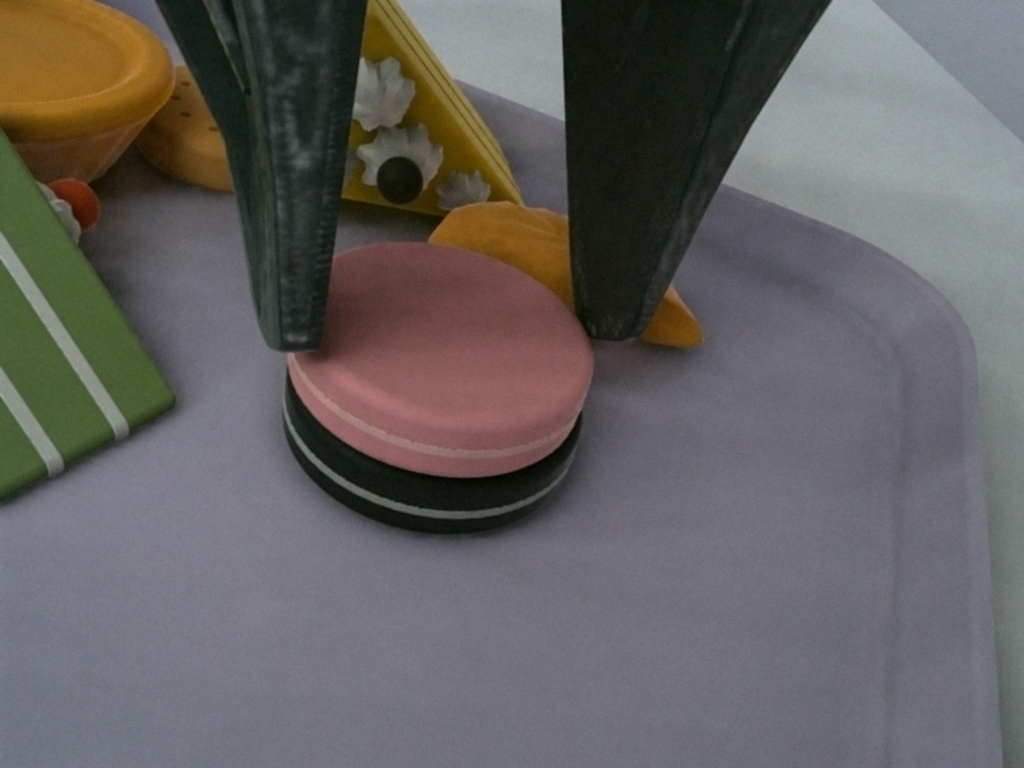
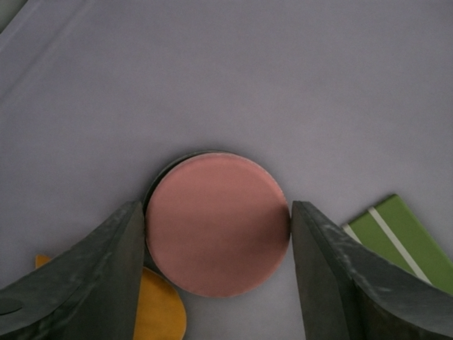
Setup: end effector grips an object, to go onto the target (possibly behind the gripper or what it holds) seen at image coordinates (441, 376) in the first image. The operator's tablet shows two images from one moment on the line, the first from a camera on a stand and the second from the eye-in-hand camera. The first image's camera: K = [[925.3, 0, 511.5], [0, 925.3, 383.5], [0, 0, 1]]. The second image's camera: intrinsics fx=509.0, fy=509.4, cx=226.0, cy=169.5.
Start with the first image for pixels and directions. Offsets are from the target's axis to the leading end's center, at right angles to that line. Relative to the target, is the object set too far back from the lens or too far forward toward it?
Too far forward toward the lens, 3.0 mm.

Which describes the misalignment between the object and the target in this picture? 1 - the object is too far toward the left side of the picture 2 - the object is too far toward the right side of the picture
1

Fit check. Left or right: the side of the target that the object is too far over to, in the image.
Left

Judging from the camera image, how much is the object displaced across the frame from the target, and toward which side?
0.8 mm toward the left
